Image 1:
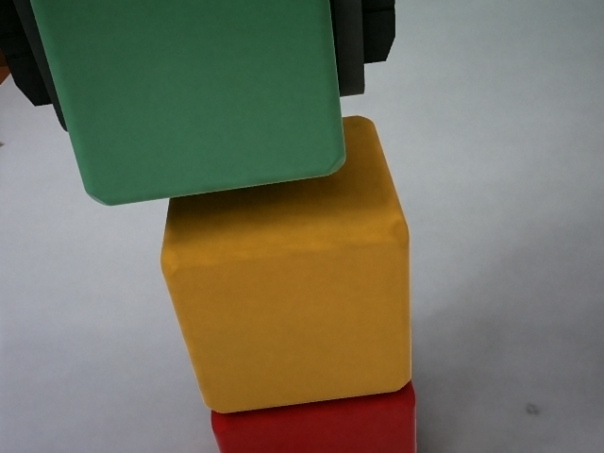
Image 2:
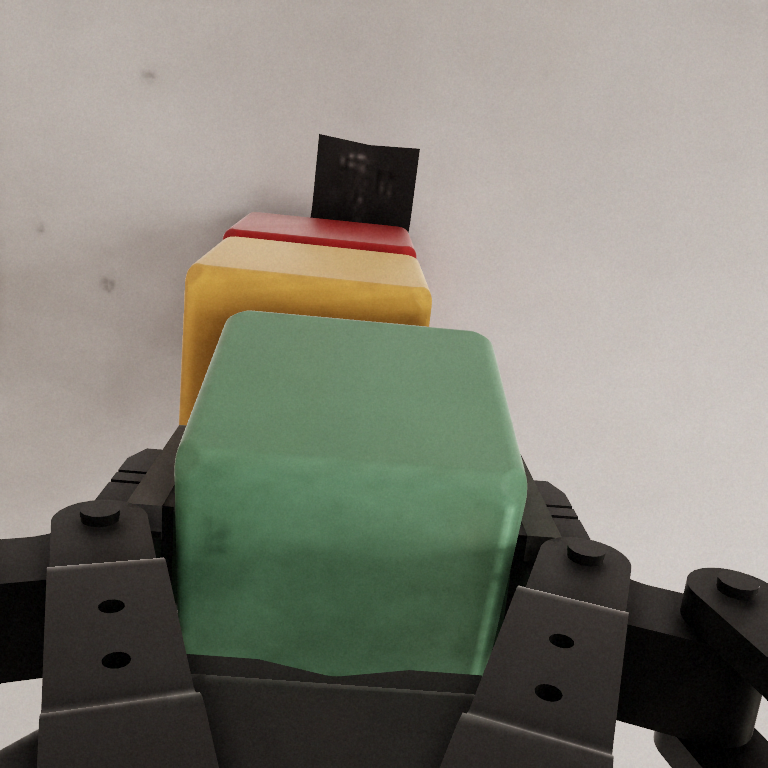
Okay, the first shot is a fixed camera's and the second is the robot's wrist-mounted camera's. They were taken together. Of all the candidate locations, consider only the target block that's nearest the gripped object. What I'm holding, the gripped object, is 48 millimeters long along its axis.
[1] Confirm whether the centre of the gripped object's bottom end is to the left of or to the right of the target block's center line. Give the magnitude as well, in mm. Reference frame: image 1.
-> Left, 10.2 mm

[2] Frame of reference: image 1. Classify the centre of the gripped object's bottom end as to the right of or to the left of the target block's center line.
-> Left

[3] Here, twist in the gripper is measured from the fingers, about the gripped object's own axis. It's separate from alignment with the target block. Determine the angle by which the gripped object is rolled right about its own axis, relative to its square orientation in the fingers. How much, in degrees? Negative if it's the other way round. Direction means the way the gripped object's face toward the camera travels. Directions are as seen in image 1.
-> -1

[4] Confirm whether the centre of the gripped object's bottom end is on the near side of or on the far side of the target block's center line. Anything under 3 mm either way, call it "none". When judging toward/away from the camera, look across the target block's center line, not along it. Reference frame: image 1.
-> Far side

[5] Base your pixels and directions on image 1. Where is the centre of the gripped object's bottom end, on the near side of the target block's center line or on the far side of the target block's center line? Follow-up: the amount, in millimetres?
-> Far side, 4.5 mm

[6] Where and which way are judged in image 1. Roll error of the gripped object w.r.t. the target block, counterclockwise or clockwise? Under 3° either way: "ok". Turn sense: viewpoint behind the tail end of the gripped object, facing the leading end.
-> ok

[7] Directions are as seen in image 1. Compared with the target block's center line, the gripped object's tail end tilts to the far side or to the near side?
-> Far side

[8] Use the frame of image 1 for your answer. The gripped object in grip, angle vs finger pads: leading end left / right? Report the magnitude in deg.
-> Right, 1°

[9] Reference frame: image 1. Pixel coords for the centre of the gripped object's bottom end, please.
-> (224, 152)

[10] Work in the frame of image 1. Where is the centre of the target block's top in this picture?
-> (277, 175)

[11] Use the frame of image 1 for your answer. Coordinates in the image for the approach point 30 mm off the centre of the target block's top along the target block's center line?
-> (256, 41)

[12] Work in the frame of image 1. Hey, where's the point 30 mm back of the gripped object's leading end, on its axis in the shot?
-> (197, 7)

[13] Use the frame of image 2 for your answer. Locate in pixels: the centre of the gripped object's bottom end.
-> (350, 428)

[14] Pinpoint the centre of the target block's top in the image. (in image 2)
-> (299, 397)

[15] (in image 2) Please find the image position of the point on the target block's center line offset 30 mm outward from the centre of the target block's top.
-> (286, 453)

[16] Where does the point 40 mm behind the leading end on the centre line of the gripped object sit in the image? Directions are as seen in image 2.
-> (342, 568)

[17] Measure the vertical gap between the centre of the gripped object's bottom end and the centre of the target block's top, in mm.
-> 5.1 mm

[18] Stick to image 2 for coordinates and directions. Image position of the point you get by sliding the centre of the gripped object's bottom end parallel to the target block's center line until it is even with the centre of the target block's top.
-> (351, 419)

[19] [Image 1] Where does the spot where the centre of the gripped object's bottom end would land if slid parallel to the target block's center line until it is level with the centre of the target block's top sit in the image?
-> (229, 173)

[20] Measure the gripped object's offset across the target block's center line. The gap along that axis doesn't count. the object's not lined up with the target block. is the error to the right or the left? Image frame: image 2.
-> to the right

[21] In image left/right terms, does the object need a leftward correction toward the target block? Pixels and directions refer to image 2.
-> Yes
